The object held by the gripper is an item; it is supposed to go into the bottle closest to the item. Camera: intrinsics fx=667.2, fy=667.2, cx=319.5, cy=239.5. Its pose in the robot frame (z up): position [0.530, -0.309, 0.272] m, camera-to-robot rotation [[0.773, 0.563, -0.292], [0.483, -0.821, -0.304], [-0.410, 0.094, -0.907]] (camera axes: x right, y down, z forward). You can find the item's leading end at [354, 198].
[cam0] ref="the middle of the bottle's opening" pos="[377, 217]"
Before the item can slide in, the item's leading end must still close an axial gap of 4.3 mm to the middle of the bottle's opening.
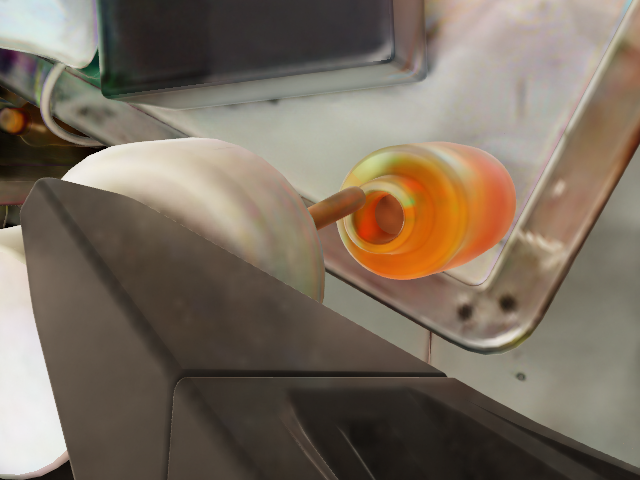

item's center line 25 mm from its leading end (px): [326, 210]
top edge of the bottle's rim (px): [373, 190]
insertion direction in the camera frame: [0.41, -0.09, 0.91]
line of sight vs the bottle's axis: 20°
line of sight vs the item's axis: 17°
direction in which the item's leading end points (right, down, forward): [0.31, -0.17, 0.93]
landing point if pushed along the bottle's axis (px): [360, 197]

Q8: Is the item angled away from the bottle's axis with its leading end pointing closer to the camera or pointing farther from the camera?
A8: farther

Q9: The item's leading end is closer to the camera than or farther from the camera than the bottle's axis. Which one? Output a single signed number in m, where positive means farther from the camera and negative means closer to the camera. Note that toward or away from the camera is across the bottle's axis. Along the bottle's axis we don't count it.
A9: 0.0042

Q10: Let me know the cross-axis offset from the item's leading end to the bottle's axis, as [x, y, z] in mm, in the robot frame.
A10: [7.1, -1.8, 0.0]

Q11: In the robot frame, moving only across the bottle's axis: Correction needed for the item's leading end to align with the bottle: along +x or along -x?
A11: +x

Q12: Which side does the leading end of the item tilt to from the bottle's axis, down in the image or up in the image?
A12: up

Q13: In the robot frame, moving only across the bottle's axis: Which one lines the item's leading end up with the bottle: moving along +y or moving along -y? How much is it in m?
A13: 0.0018 m -y

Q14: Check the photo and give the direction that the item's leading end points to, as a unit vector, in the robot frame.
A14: [-0.13, 0.01, -0.99]

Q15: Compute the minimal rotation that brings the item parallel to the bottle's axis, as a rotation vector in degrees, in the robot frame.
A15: [0, -7, 0]
